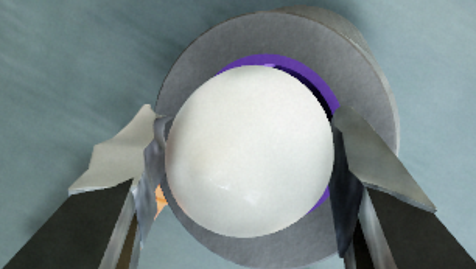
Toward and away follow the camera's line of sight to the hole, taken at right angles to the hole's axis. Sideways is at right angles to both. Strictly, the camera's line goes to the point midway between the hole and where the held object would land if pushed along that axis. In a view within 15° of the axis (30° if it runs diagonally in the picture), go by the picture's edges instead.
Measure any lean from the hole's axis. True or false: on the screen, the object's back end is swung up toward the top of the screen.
False
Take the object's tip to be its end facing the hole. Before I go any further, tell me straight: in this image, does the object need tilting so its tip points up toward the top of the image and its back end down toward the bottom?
No
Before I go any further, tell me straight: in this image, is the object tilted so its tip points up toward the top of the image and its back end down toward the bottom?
Yes
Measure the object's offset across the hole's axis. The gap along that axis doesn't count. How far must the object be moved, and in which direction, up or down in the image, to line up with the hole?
1 mm up
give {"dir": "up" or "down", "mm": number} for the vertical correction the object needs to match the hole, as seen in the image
{"dir": "up", "mm": 1}
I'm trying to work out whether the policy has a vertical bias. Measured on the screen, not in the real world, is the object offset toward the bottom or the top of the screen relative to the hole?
Bottom
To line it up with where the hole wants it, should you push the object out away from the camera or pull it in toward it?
Push out
